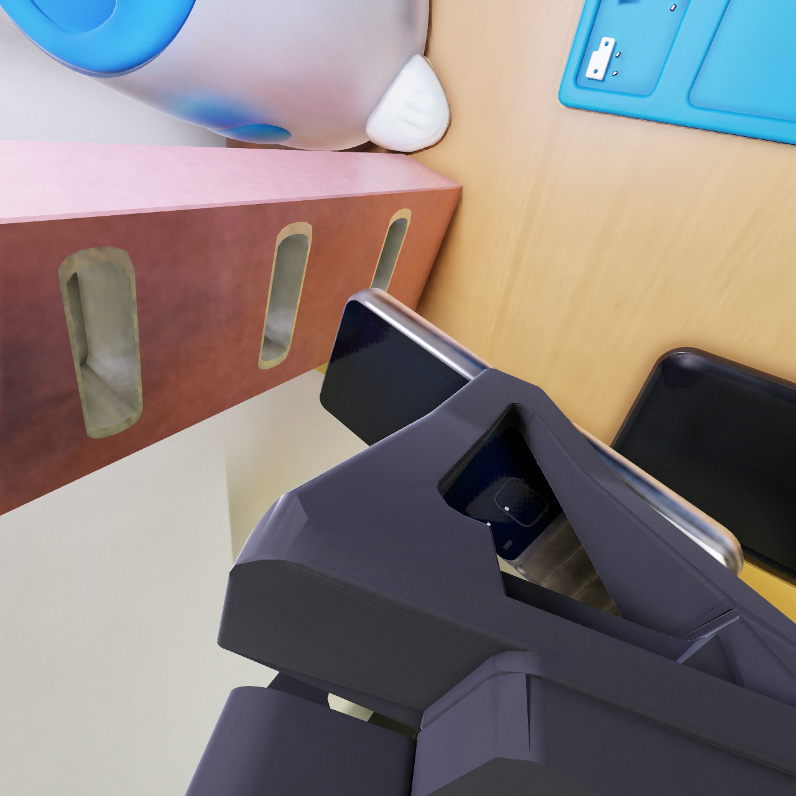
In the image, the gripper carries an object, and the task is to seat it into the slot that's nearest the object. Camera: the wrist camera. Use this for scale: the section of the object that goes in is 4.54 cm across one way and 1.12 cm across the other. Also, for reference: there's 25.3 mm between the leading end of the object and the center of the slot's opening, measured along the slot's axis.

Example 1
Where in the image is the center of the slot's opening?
(283, 302)

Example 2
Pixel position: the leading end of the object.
(338, 343)

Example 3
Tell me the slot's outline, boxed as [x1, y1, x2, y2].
[261, 233, 308, 361]

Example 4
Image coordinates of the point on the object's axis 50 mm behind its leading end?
(471, 446)

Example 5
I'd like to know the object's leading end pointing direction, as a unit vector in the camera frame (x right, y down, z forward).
[-0.76, -0.59, 0.29]

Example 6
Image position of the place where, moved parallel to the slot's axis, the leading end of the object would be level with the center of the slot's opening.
(280, 301)

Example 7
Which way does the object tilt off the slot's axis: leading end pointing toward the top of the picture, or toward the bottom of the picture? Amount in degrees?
Up, 1°

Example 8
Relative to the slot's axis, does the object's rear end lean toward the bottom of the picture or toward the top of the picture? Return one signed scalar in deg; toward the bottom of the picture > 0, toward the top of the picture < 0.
+1

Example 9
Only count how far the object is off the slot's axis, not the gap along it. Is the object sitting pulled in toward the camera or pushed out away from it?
Pulled in toward the camera, 2 mm.

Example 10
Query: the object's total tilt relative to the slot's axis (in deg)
1°
